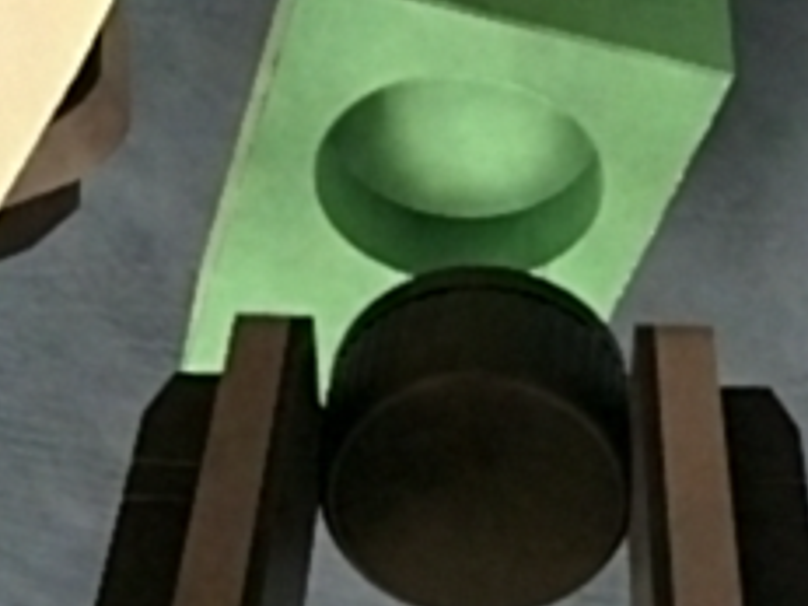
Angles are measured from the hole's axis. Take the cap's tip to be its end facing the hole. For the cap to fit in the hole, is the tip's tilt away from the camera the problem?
Yes
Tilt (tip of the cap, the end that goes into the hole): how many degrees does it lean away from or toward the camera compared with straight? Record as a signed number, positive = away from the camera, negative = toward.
15°
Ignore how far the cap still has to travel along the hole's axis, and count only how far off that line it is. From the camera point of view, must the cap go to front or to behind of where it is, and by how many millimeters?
To front, 1.5 mm
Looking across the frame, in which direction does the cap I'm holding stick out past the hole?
To the right.
